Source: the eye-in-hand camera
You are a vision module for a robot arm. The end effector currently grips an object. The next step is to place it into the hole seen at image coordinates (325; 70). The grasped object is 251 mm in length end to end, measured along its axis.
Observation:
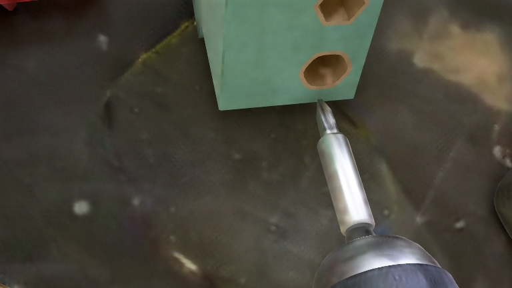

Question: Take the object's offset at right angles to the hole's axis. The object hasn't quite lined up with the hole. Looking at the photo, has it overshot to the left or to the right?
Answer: It has overshot to the left.
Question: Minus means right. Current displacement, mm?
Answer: 4.9 mm
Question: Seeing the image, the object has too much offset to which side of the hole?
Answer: The left
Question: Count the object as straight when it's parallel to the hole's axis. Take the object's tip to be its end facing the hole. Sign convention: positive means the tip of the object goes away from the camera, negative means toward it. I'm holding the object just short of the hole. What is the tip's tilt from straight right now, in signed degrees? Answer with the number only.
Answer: 4
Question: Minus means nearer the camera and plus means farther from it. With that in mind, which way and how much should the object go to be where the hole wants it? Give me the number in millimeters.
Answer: -9.4 mm
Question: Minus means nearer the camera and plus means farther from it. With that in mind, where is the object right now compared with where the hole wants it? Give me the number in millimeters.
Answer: +9.4 mm
